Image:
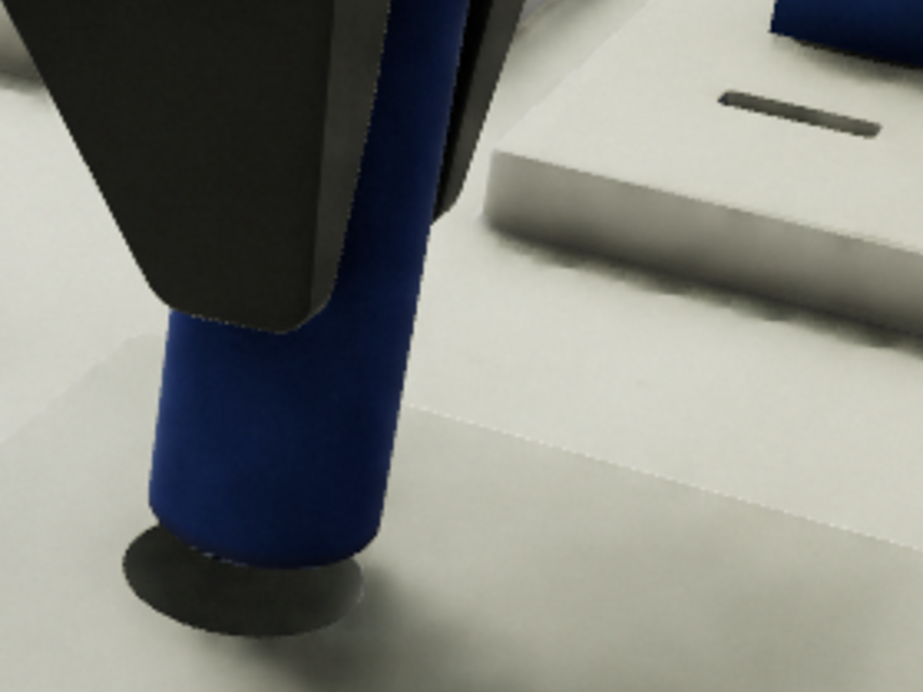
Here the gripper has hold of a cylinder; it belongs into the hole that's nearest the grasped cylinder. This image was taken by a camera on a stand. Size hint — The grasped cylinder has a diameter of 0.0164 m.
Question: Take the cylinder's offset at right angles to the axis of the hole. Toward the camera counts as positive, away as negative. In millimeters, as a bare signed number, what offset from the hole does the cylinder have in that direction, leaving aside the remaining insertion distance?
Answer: -1

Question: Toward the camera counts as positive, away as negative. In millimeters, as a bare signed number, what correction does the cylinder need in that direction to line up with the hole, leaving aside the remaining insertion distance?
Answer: 1

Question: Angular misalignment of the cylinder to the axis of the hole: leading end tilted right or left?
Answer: left

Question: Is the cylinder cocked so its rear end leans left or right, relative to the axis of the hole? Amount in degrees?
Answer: 2° right
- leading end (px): (263, 511)
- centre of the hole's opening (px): (243, 571)
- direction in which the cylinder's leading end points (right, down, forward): [-0.08, 0.85, 0.51]
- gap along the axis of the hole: 4 mm
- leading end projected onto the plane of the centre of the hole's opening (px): (257, 562)
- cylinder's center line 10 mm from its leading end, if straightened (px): (276, 385)
